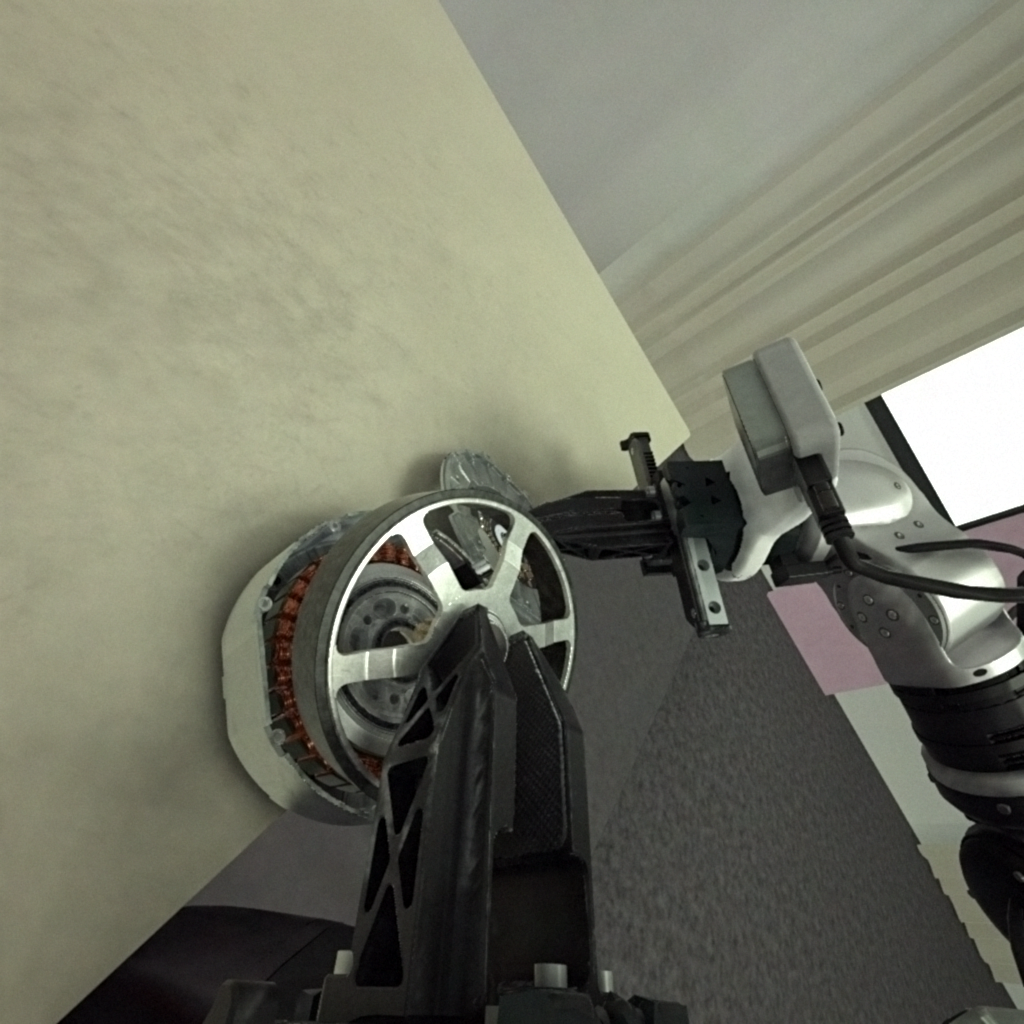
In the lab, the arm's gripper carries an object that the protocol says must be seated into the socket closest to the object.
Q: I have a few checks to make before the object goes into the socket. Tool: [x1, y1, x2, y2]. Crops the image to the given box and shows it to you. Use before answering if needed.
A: [340, 600, 450, 710]
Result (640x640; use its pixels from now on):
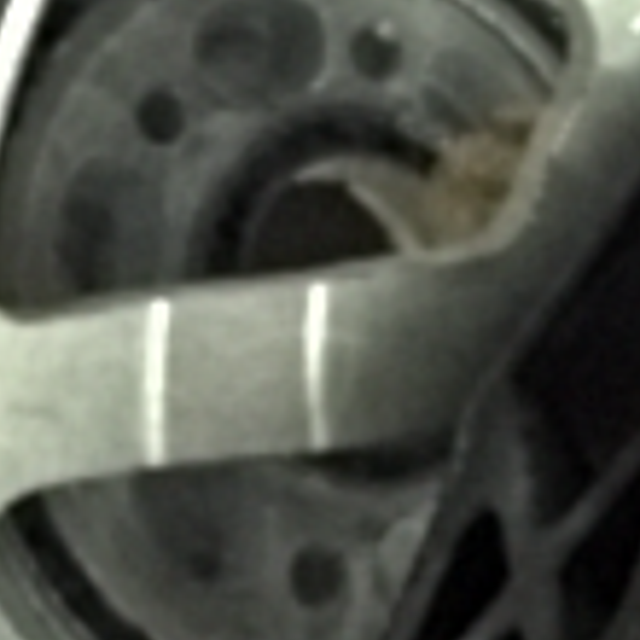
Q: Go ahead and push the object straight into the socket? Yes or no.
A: No. Tilt the object's rear end 19.3° toward the top of the picture and 11.8° further from the camera, pivoting on its leading end. Shift the object 3 mm toward the bottom of the picture. Then slide it straight in.
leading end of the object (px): (474, 194)
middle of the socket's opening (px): (368, 294)
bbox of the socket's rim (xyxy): [249, 159, 481, 434]
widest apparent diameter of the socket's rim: 279 px
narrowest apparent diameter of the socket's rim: 226 px
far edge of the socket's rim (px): (470, 250)
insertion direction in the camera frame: [-0.70, 0.39, 0.60]
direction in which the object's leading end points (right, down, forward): [-0.65, 0.04, 0.76]
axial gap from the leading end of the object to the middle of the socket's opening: 11 mm
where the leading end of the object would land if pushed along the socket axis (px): (354, 246)
